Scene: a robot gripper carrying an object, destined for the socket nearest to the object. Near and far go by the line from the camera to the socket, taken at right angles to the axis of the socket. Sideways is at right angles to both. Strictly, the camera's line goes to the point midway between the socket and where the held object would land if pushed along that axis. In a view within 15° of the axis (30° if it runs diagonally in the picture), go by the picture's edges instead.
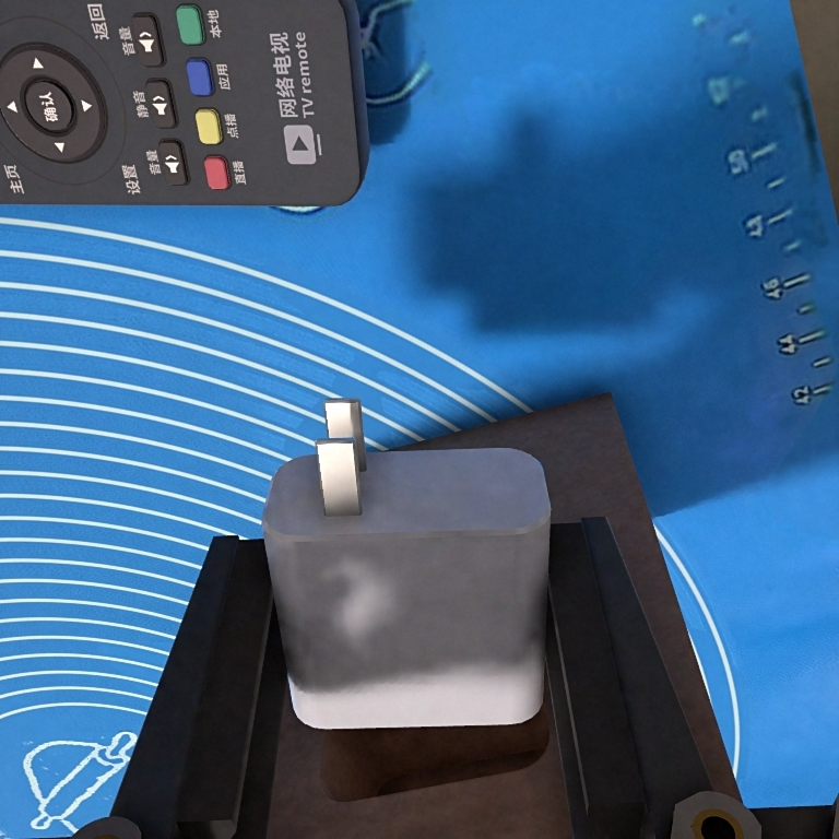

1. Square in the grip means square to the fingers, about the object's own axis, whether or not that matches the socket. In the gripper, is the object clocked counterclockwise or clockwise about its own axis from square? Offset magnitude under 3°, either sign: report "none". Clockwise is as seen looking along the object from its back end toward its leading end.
none
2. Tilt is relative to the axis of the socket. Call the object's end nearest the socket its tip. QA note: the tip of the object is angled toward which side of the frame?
Left
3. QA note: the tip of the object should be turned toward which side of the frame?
Right
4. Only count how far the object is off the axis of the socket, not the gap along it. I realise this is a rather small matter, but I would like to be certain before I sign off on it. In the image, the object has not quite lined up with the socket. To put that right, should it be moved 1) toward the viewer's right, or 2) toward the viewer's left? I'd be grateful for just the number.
2
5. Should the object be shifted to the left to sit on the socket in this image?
Yes
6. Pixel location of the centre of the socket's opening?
(431, 730)
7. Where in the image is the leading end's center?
(418, 675)
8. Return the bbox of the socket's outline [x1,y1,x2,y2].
[315, 658, 553, 808]
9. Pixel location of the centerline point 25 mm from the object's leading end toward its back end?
(411, 579)
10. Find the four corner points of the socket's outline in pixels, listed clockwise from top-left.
(328, 702), (539, 658), (553, 763), (315, 808)
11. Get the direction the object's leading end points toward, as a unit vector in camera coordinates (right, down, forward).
[0.05, 0.86, 0.52]
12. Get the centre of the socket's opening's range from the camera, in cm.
19.3 cm
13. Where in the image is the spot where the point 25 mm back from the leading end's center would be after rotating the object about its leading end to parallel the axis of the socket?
(375, 587)
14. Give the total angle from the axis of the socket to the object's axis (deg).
16°
